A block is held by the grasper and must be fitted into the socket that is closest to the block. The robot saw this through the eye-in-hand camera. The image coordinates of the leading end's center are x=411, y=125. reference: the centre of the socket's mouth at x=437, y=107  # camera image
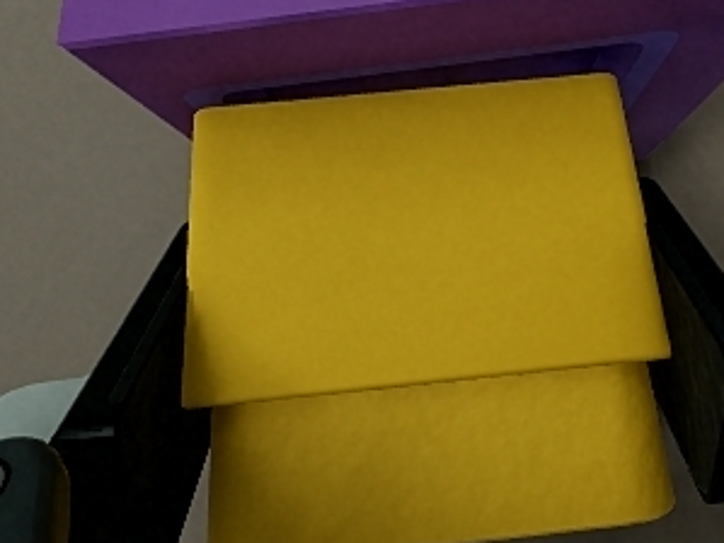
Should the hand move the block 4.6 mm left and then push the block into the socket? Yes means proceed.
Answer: No. That move goes the wrong way. Turn the block 2° counterclockwise, as seen from its tail end. Move the block 4.6 mm right. Then push it straight in.
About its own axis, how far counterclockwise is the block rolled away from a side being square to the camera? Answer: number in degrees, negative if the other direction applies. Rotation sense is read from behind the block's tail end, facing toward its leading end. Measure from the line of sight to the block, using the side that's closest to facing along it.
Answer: 1
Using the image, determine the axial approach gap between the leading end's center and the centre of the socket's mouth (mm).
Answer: 2.6 mm
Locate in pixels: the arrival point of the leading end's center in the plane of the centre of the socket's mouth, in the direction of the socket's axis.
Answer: x=410, y=110
